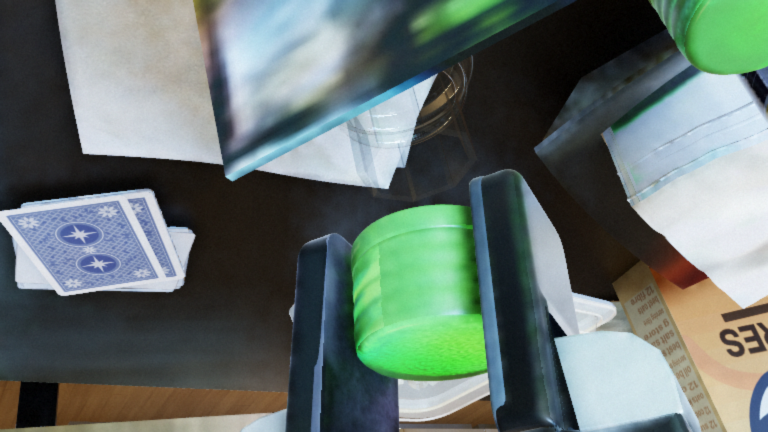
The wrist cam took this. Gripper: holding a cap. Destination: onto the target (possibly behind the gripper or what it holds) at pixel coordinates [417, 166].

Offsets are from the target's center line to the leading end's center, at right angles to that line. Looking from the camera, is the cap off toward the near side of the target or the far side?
Far side

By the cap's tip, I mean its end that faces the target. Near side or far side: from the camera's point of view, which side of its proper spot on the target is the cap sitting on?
Far side

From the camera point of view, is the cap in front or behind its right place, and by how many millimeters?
Behind, 1.5 mm

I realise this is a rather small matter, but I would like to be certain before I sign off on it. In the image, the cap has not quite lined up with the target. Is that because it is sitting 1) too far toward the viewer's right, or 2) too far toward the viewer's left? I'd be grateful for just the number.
2

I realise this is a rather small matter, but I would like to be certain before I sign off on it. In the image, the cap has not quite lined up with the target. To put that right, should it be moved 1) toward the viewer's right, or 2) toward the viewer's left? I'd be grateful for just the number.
1

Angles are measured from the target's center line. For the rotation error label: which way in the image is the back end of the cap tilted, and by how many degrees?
Left, 8°

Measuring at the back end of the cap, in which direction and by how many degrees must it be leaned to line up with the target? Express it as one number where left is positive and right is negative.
-8°

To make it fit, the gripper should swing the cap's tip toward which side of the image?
Left
